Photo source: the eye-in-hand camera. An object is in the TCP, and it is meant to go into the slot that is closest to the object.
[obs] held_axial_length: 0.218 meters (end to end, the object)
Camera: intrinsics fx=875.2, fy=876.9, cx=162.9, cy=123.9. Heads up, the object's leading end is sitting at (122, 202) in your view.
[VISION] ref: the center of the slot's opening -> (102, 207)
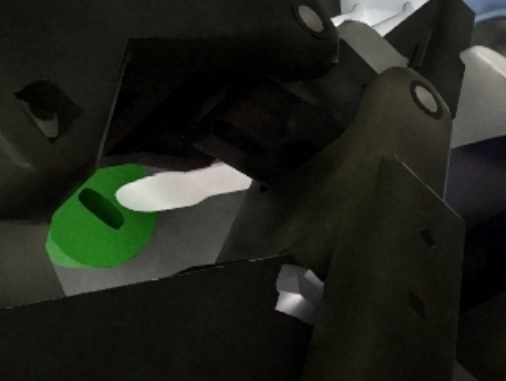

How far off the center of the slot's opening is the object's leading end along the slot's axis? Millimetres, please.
Can't tell exactly when looking along the axis: about 0 to 10 mm. A side view would settle it.
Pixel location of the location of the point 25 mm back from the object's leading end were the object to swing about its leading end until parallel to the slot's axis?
(141, 197)
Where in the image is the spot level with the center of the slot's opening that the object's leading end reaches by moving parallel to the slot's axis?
(120, 202)
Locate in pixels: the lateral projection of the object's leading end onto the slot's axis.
(103, 207)
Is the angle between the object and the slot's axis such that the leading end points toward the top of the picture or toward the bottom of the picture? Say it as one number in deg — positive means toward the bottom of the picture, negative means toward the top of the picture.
0.3
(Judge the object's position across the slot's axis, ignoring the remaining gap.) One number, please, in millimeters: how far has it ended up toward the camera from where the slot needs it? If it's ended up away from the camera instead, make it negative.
-7.5 mm
